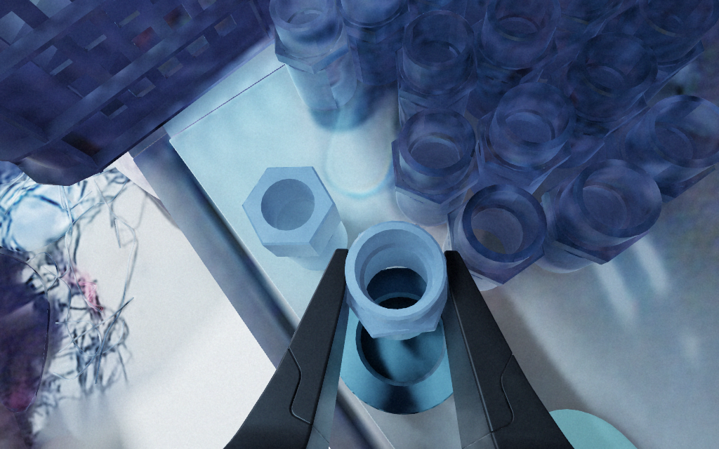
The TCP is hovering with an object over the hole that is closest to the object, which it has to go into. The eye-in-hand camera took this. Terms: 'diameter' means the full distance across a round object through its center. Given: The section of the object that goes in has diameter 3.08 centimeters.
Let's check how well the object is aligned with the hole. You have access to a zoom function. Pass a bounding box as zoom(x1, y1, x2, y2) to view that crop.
zoom(240, 130, 550, 440)
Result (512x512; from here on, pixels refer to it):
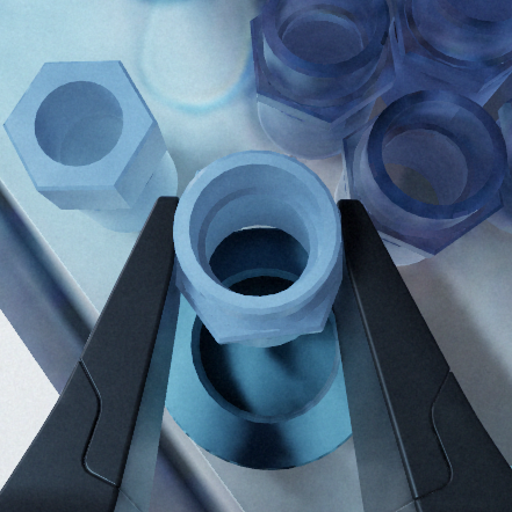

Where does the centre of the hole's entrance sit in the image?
[265, 343]

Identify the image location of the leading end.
[260, 278]

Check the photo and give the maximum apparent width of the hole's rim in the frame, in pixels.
155 px

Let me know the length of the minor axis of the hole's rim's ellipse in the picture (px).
149 px

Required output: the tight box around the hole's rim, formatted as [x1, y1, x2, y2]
[191, 268, 341, 422]

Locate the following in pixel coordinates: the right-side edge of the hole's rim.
[341, 343]

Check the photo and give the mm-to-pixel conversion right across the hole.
4.4

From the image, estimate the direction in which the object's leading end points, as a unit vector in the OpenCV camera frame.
[0.10, 0.30, 0.95]

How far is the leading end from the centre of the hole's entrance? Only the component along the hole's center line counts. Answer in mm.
Can't tell exactly when looking along the axis: about 0 to 10 mm. A side view would help.

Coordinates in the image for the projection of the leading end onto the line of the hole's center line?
[265, 343]

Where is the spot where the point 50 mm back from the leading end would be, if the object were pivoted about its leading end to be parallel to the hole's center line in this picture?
[252, 247]

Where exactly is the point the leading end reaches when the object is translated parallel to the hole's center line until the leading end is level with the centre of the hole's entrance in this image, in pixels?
[260, 278]

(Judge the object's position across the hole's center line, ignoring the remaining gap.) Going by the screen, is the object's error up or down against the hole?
The error is up on the screen.

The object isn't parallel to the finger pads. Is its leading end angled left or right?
right

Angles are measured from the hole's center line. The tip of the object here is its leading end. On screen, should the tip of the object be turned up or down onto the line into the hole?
up

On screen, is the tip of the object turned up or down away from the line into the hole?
down

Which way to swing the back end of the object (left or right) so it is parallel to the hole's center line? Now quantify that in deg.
left, 1°

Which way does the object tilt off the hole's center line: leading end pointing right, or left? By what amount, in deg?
left, 1°
